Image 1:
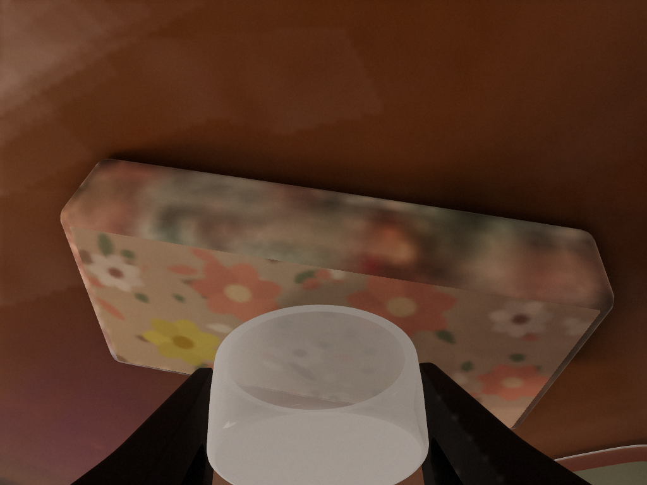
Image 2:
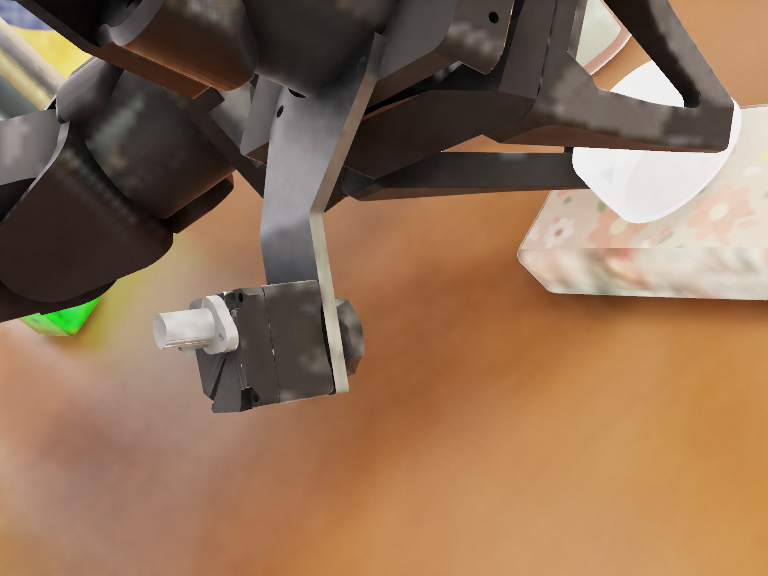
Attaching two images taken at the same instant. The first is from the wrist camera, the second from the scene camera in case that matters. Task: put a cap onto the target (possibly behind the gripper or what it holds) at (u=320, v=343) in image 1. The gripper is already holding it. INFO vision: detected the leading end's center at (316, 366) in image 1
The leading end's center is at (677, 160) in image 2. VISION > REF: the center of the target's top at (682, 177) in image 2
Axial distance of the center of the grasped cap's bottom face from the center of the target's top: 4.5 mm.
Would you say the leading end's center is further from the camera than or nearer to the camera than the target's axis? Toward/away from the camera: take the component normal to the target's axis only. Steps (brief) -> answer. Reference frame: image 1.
Image 1: leading end at (316, 366), target at (320, 343)
Image 2: leading end at (677, 160), target at (682, 177)
Let g be the gap along the axis, d the offset away from image 1's camera, and s the offset to the right in image 1
s ≈ -0.1 mm
In image 1 it looks 5.1 mm out along the axis: 0.83 g + 0.56 d = 5.1
In image 2 it looks 2.0 mm across the axis (right is positive): 0.79 d - 0.61 s = 2.0
Solving: g = 4.5 mm, d = 2.5 mm
Final answer: Further

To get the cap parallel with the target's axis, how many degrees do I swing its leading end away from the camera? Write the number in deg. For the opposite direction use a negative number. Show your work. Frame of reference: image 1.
If it were straight, the cap would be seen about 59° from end-on
It's seen about 58° from end-on
Its back end leans 59 - 58 = 1° nearer to the camera, so its leading end points further from the camera
Final answer: -1

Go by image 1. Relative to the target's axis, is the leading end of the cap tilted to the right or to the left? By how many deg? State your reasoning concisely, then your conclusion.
Leading end at (316, 366)
20 mm back along its center line: (318, 457)
If it were straight, that would be at (301, 457)
The difference has a component of 16.7 px to the right
At about 5.24 px/mm, that's 16.7 / 5.24 = 3.2 mm
Its back end leans asin(3.2 / 20) = 9° that way, so its leading end points to the left
Final answer: 9° left

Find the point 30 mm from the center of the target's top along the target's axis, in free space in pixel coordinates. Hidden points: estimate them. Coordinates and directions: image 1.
(298, 481)

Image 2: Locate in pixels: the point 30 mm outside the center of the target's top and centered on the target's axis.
(623, 106)

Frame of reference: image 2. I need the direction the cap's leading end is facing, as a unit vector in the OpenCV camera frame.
[0.74, 0.57, 0.36]

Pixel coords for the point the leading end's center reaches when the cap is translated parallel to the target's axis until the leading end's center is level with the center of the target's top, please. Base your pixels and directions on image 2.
(686, 170)

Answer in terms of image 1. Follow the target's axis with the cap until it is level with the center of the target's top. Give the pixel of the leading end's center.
(319, 349)

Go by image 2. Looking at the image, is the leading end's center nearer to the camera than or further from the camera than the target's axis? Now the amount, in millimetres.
1.4 mm further

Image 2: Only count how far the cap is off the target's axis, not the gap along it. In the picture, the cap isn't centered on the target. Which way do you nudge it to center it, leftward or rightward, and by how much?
Leftward, 2.0 mm
